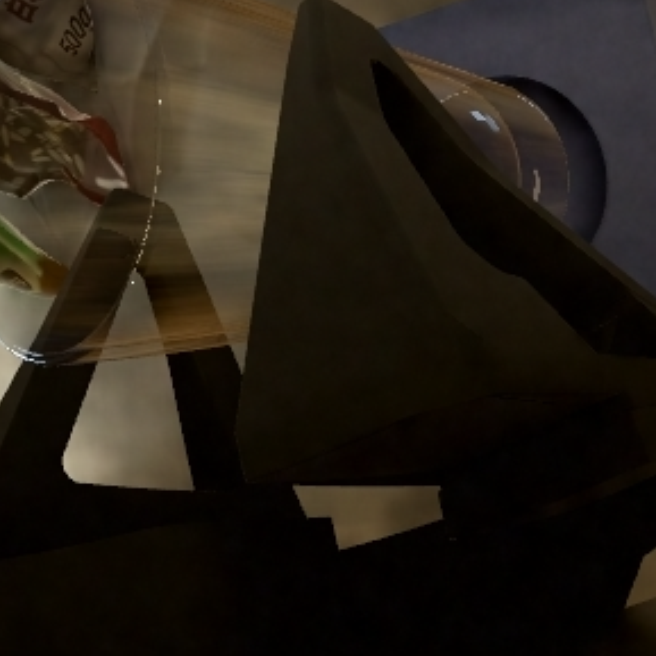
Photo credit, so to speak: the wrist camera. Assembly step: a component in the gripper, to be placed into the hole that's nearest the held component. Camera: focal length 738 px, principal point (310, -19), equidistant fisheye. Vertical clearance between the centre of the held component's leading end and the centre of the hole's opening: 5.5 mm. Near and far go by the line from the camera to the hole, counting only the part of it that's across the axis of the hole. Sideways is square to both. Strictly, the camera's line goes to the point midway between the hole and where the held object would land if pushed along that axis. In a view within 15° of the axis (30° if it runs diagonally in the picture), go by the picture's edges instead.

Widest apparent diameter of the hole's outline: 214 px
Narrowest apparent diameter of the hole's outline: 194 px
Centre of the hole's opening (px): (503, 183)
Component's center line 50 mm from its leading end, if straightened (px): (362, 209)
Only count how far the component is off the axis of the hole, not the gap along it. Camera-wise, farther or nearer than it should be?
Farther
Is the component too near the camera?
No
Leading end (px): (474, 184)
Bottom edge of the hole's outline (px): (526, 288)
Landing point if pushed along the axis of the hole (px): (483, 182)
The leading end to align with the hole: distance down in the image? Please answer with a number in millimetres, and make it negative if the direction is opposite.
2
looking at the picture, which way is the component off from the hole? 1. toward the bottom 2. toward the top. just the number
2
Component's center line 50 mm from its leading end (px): (362, 180)
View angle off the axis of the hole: 26°
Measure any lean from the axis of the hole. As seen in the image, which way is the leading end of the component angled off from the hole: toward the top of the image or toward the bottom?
bottom
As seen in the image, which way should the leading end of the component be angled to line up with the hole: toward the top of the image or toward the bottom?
top
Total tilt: 7°
